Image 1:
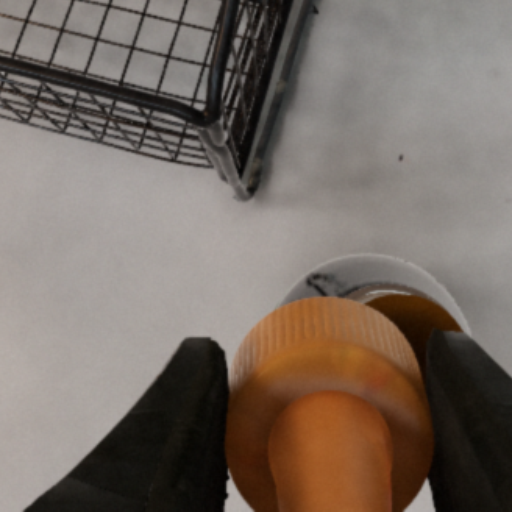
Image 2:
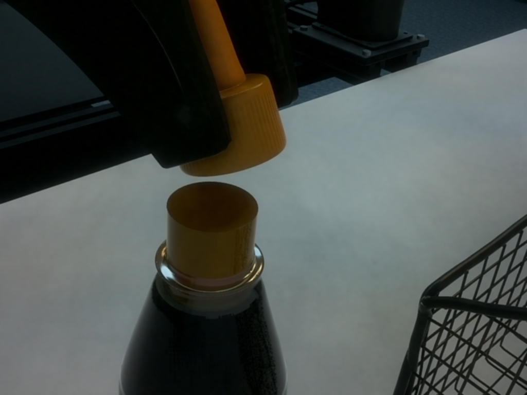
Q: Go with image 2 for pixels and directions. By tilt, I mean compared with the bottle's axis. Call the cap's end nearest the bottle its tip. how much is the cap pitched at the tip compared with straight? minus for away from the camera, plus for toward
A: +11°
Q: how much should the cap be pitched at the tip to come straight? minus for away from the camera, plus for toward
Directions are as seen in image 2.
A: -11°
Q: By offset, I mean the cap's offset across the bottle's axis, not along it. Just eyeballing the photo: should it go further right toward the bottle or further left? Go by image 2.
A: It should go further left.
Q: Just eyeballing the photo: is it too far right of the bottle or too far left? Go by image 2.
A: It's too far right.
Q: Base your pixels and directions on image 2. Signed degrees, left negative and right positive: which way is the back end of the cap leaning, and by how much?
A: -17°
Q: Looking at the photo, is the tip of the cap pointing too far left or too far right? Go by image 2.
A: It's pointing too far right.
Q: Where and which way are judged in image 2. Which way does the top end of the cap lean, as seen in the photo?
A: Left
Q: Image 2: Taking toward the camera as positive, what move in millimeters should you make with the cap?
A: 13.4 mm
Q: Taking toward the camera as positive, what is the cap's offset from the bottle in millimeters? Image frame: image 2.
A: -13.4 mm
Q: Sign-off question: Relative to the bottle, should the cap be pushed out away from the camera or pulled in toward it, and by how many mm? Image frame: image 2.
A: In toward the camera, 13.4 mm
